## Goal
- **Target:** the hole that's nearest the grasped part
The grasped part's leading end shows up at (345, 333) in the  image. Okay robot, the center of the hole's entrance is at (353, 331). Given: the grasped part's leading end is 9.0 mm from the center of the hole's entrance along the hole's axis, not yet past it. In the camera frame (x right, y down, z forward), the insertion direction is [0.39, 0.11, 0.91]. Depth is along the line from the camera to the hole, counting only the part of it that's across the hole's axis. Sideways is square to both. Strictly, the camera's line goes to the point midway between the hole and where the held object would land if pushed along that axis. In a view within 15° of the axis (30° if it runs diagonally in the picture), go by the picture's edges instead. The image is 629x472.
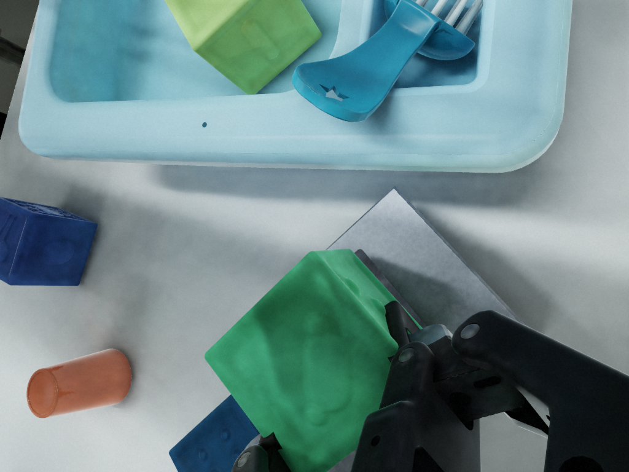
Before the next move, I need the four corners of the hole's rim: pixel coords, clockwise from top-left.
(278, 321), (360, 247), (441, 344), (345, 419)
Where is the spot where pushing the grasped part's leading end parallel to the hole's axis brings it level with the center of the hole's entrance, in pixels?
(351, 331)
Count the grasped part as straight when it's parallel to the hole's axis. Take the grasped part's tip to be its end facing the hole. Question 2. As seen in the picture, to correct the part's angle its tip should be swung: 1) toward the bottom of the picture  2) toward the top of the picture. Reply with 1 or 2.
1
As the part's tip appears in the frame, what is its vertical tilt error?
Tip tilted up
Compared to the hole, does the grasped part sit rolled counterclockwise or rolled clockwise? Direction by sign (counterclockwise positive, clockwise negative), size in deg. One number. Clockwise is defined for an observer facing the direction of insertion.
+1
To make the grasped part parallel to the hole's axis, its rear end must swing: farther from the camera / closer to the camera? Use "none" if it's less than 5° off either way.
none
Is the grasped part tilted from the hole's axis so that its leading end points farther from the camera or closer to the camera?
farther
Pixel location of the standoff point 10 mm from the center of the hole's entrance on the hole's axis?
(346, 334)
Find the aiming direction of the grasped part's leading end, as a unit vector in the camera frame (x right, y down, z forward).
[0.30, 0.01, 0.95]
